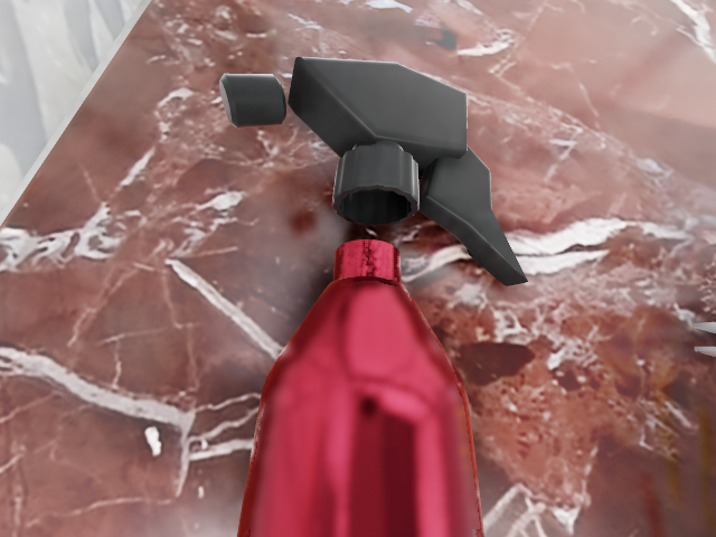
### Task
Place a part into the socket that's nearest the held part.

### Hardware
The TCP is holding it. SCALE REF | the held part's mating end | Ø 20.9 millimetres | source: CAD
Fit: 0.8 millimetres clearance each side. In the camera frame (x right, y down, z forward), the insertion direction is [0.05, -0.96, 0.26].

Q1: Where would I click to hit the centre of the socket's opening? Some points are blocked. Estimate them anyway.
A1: (375, 208)

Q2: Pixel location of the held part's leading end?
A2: (367, 255)

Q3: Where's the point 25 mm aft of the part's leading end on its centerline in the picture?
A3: (365, 333)

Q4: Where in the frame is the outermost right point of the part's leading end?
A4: (400, 256)

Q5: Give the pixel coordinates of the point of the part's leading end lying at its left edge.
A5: (335, 255)

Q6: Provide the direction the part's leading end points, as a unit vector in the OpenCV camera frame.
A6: [0.04, -0.91, 0.41]

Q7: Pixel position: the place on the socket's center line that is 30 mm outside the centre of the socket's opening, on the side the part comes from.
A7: (371, 302)

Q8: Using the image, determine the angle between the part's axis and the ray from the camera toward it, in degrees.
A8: 62.9

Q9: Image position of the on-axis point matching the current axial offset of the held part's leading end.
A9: (373, 250)

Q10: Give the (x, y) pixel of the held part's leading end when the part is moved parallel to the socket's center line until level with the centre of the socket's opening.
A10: (369, 216)

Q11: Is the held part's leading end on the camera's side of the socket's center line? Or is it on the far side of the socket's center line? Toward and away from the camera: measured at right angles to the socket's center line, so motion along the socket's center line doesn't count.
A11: Far side

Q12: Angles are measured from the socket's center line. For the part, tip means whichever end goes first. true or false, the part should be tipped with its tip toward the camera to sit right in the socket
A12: true

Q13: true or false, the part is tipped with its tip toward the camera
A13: false

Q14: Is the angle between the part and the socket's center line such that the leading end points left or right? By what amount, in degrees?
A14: 1.0 degrees left

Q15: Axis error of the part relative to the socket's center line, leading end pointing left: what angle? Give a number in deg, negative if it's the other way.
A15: 1.0

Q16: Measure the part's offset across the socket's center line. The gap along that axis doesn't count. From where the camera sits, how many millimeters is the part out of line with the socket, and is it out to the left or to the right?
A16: 1.9 mm, to the left
